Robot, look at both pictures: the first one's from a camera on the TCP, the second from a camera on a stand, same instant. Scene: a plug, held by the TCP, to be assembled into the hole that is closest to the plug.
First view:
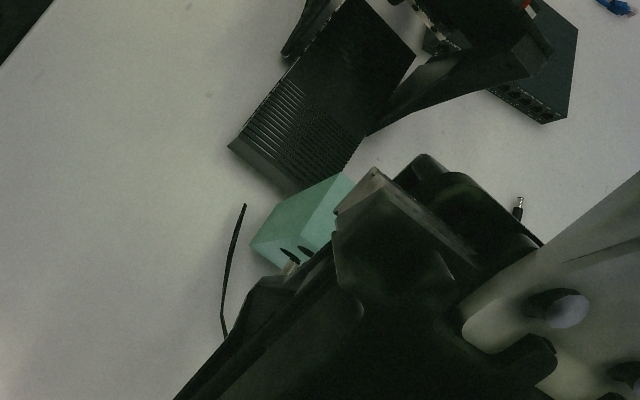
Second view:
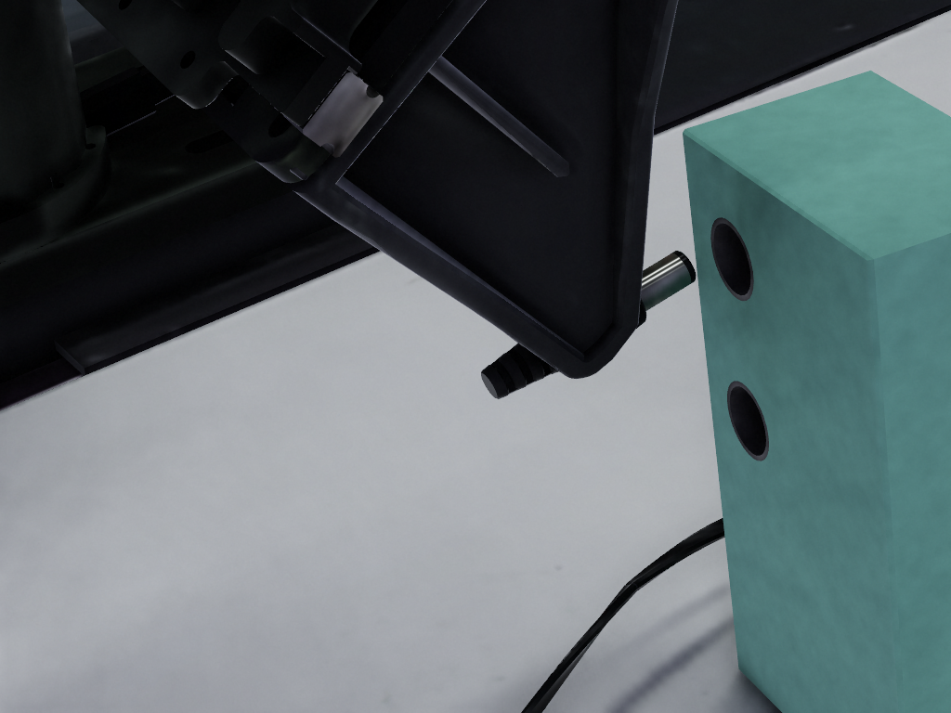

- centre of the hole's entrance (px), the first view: (309, 253)
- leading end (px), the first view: (295, 259)
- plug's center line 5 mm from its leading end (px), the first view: (289, 269)
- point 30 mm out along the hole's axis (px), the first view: (272, 312)
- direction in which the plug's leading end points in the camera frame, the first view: [0.55, -0.83, 0.12]
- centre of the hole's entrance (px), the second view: (732, 259)
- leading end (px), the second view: (686, 265)
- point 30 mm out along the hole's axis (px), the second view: (553, 319)
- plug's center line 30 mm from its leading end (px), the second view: (522, 365)
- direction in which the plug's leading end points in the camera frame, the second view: [0.83, -0.51, 0.23]
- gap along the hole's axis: 6 mm
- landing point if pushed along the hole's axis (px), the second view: (720, 253)
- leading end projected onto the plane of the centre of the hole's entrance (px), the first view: (302, 249)
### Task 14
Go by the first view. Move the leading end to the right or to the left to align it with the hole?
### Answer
right
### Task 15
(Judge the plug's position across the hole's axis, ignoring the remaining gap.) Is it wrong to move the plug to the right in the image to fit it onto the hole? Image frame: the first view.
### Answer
No
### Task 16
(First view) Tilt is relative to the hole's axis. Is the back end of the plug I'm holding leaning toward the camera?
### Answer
No.
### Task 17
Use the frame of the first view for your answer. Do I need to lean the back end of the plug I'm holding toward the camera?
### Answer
Yes.
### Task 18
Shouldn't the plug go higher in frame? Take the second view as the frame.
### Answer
No
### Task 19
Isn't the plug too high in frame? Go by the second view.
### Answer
Yes
